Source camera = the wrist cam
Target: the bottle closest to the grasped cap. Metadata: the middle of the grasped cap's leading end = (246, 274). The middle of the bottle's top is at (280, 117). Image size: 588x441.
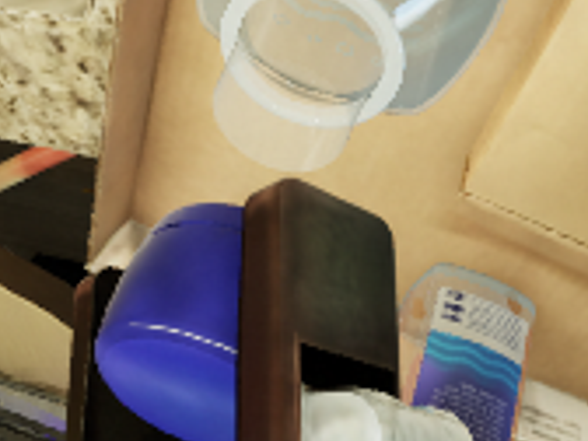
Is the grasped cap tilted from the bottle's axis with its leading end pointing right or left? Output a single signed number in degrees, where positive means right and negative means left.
0
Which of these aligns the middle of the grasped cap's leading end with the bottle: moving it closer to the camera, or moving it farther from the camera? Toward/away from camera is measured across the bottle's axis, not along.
Closer
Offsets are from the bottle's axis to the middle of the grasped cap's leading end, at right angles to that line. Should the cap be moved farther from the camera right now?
No
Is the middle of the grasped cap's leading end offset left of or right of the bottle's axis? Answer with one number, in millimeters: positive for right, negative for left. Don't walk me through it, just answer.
5
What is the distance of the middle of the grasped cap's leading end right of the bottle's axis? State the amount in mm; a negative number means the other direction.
5
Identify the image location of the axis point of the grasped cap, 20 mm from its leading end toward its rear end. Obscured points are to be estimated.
(197, 386)
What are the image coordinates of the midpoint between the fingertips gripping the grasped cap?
(224, 244)
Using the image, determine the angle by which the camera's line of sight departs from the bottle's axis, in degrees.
43 degrees
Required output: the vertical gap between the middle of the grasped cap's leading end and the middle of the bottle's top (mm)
26 mm
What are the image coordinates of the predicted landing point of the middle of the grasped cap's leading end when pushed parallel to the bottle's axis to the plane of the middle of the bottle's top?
(296, 158)
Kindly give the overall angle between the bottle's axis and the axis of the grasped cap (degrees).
1 degree
